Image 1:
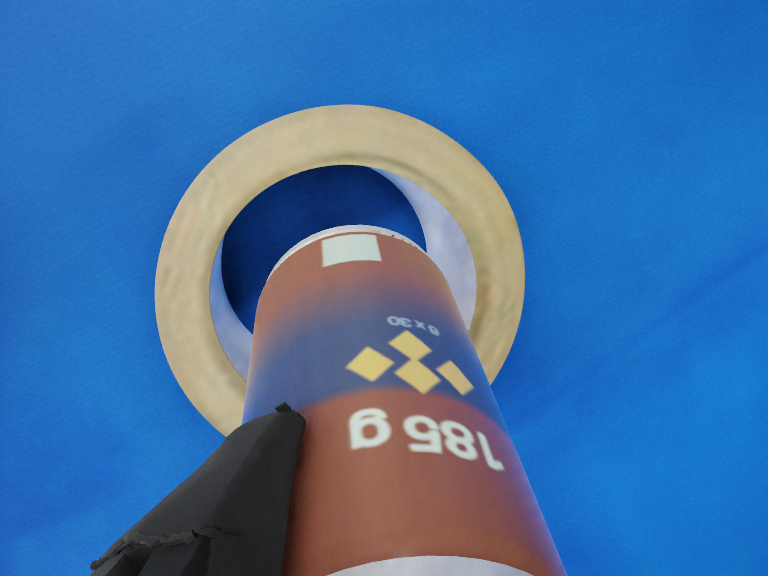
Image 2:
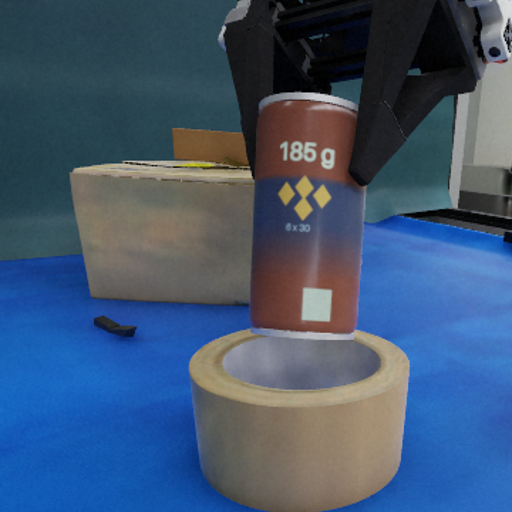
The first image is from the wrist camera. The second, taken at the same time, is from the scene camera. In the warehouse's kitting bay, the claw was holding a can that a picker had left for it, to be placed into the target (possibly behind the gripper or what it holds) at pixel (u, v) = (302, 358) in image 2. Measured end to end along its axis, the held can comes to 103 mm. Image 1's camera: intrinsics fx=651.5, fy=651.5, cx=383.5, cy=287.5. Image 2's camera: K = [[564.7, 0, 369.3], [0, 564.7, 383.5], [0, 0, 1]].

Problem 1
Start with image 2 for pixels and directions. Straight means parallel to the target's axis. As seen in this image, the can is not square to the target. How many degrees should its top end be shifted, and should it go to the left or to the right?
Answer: 3 degrees, to the left
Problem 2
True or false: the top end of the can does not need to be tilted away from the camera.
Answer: True
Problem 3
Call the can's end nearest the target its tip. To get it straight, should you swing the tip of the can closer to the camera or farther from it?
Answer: farther
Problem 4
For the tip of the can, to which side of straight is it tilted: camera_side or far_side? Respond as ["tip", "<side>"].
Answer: ["tip", "camera_side"]
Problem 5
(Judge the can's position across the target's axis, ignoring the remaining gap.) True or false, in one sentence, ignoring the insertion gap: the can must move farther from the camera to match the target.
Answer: False, it must not move farther from the camera.
